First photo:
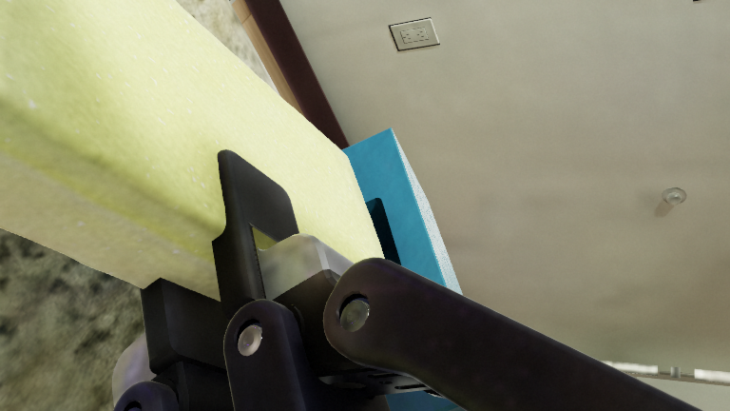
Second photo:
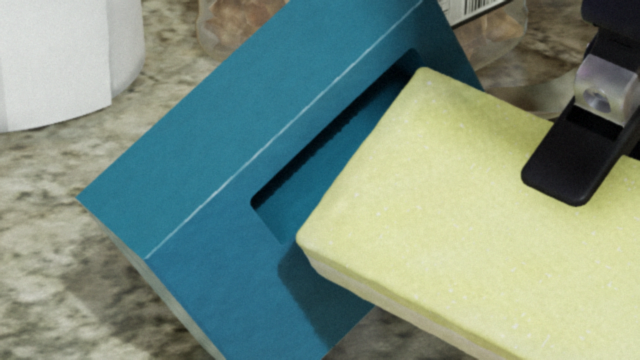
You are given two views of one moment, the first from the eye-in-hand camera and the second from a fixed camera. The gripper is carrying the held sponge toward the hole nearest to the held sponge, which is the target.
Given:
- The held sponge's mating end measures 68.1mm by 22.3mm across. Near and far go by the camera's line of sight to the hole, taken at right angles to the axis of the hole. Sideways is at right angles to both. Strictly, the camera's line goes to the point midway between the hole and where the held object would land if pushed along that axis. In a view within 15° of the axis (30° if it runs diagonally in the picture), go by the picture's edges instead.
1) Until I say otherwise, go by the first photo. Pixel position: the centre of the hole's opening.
(366, 283)
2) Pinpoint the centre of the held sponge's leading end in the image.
(349, 257)
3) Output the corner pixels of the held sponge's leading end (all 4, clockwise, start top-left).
(297, 192), (351, 157), (416, 340), (347, 377)
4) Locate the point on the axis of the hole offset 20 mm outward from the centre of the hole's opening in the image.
(339, 243)
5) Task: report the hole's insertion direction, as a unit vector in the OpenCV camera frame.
[0.40, 0.65, 0.65]
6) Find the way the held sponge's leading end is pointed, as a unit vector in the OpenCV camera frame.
[0.51, 0.42, 0.75]
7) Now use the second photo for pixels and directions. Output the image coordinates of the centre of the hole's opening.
(347, 145)
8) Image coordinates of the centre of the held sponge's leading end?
(365, 165)
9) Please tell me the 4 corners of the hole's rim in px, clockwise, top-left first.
(247, 200), (413, 43), (441, 94), (281, 246)
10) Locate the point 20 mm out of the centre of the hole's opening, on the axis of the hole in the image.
(386, 173)
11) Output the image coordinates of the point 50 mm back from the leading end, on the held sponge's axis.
(504, 231)
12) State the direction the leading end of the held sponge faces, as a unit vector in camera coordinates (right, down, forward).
[-0.77, -0.37, 0.52]
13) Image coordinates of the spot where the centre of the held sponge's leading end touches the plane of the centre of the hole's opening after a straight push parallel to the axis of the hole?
(343, 150)
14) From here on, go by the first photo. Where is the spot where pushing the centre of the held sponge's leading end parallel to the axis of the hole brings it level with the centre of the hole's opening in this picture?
(365, 279)
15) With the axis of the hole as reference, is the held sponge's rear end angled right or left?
Left
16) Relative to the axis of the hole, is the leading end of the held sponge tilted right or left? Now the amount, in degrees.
Right, 13°
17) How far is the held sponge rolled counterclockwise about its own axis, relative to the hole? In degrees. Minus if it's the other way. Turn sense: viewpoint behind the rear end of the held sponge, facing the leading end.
0
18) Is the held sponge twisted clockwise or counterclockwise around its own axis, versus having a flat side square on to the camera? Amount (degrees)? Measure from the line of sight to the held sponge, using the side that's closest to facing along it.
Clockwise, 31°
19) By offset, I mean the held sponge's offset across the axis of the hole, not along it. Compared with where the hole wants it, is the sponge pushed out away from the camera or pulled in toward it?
Pushed out
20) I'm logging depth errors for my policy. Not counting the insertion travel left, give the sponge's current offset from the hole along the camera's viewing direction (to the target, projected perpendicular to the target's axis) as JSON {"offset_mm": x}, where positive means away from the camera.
{"offset_mm": 1.8}
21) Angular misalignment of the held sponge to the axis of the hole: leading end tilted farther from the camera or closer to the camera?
Farther
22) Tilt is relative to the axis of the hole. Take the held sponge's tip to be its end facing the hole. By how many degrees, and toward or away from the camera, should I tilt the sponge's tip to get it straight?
9 degrees, toward the camera.
